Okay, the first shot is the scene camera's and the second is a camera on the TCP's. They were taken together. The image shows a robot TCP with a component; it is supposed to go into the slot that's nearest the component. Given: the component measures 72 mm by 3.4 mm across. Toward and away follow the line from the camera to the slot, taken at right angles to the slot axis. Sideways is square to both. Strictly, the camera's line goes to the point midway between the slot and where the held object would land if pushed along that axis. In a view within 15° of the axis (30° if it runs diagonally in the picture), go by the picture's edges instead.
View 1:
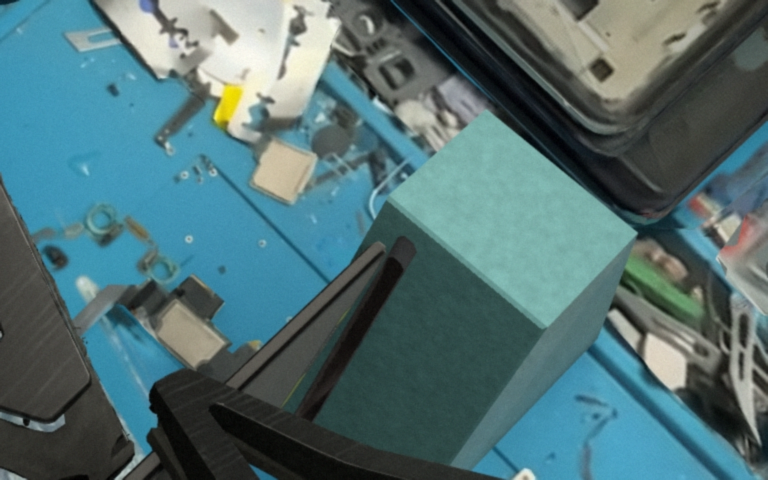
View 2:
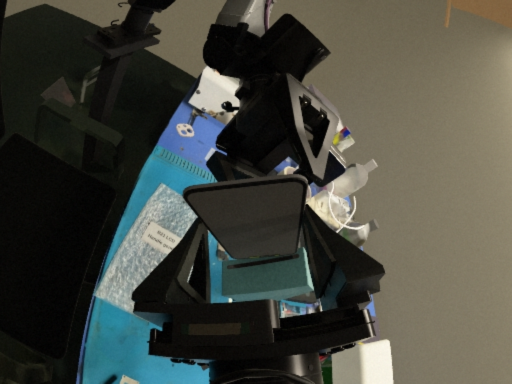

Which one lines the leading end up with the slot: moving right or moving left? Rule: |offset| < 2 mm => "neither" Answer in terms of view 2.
left

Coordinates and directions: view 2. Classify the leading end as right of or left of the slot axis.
right
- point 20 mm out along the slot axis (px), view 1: (289, 403)
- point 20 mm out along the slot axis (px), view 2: (254, 257)
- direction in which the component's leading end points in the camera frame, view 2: [0.12, 0.52, 0.84]
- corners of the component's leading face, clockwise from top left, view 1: (377, 241), (390, 251), (262, 440), (250, 431)
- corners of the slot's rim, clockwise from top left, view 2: (232, 265), (292, 255), (292, 258), (232, 268)
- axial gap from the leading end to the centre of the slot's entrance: 0.79 cm
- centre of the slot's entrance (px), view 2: (261, 262)
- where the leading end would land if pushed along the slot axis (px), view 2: (266, 258)
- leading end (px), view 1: (317, 344)
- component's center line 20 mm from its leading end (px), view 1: (278, 383)
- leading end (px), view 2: (264, 256)
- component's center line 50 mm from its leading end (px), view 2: (259, 241)
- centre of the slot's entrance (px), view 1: (341, 354)

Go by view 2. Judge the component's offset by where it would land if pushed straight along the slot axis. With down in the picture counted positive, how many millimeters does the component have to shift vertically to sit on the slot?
4.3 mm

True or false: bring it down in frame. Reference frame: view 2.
True

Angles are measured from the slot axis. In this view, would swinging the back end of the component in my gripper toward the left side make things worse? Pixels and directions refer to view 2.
No
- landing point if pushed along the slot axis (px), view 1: (338, 325)
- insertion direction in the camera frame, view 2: [0.37, 0.53, 0.76]

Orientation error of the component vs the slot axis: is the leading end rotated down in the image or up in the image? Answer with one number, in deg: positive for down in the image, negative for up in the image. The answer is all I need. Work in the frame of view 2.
-3

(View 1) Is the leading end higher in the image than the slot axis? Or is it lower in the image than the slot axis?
higher
